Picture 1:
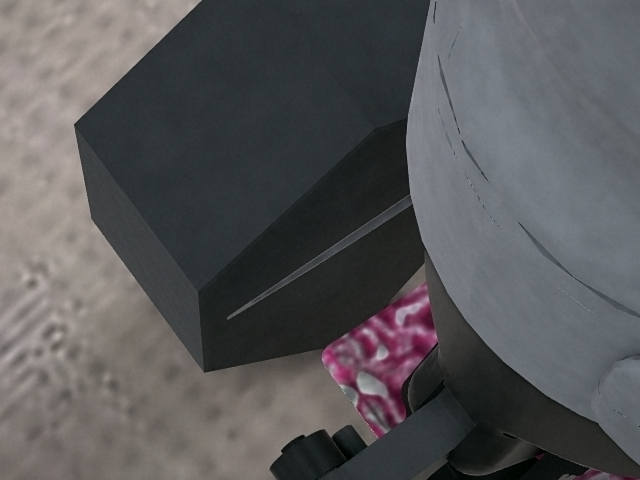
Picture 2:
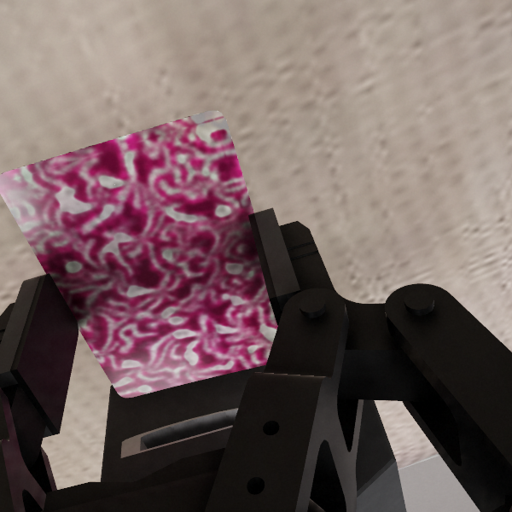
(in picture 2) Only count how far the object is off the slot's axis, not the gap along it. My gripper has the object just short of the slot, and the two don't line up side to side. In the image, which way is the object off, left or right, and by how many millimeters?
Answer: Left, 1.9 mm

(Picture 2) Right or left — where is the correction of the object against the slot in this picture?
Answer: Right

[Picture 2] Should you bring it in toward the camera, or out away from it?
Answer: In toward the camera

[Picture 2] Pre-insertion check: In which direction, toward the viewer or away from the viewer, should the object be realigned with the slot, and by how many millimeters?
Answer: Toward the viewer, 3.4 mm
